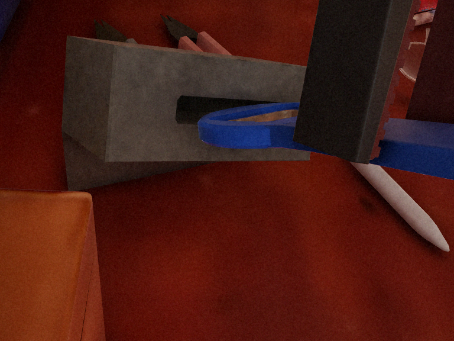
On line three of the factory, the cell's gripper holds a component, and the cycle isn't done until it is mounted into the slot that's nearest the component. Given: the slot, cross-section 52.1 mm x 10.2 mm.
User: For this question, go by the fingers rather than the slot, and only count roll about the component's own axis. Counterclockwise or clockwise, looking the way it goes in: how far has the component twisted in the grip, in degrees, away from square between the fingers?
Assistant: counterclockwise, 17 degrees

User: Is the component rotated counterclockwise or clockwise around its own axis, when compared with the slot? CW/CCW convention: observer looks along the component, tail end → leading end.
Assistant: Counterclockwise

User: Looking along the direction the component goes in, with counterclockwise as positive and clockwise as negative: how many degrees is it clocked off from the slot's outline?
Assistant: 11°

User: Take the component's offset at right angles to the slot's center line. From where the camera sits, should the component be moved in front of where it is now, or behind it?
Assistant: behind

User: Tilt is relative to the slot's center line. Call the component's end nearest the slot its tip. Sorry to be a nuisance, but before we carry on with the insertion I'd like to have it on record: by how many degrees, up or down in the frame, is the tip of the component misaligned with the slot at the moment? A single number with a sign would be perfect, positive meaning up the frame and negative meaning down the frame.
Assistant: -6°

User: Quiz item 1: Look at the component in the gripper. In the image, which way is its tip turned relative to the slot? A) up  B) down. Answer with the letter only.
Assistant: B

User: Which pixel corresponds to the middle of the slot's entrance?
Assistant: [237, 112]

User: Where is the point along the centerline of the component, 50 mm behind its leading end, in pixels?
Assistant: [323, 130]

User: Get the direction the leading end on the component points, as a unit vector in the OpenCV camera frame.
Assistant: [-0.55, -0.16, 0.82]

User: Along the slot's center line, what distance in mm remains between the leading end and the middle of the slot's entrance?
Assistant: 1 mm

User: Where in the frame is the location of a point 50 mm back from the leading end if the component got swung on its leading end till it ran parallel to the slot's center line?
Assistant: [317, 147]

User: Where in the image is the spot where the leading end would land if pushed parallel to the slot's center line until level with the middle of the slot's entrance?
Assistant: [229, 116]
